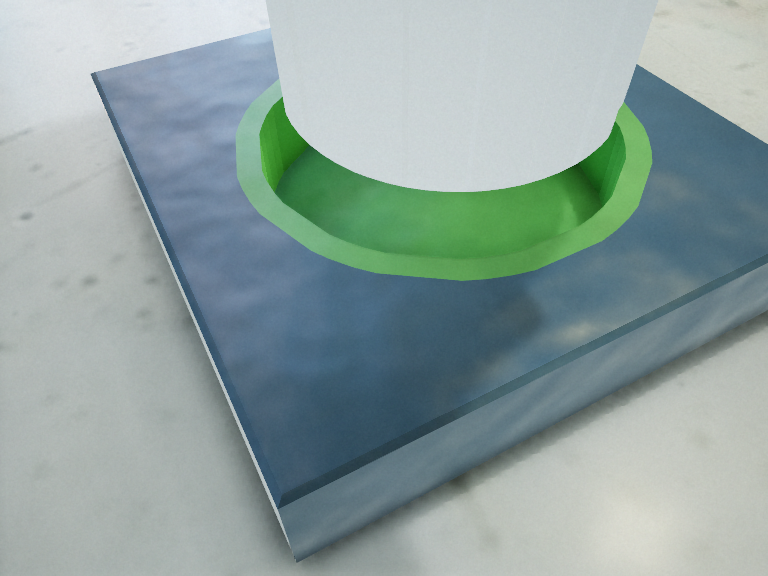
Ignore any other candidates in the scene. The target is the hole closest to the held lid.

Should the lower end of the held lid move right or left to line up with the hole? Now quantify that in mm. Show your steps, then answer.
Leading end at (448, 89), hole at (439, 130)
Gap along the axis ≈ 3.1 mm
Pushed straight in, it lands at (447, 104)
Its miss has a component of 7.1 px right
Scale that way ≈ 5.72 px/mm
Offset = 7.1 / 5.72 = 1.2 mm
Answer: left, 1.2 mm

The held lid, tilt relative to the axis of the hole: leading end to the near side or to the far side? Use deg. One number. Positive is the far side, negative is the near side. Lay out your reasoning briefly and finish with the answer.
If it were straight, the held lid would be seen about 60° from end-on
It's seen about 59° from end-on
Its rear end leans 60 - 59 = 1° to the near side, so its leading end points to the far side
Answer: +1

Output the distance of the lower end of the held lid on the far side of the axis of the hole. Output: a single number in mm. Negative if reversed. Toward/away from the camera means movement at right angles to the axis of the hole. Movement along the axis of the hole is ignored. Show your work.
Leading end at (448, 89), hole at (439, 130)
Gap along the axis ≈ 3.1 mm
Pushed straight in, it lands at (447, 104)
Its miss has a component of 26.2 px to the far side
Scale that way ≈ 3.2 px/mm
Offset = 26.2 / 3.2 = 8.2 mm
Answer: +8.2

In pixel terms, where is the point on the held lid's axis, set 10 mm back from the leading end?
(452, 34)

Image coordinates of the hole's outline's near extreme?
(430, 258)

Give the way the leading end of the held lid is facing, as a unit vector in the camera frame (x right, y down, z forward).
[0.01, 0.66, 0.75]

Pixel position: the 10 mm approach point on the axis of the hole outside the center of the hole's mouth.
(442, 77)

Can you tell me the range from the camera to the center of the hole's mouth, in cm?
11.1 cm

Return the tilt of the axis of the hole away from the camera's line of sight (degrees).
56°

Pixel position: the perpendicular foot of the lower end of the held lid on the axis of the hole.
(439, 114)
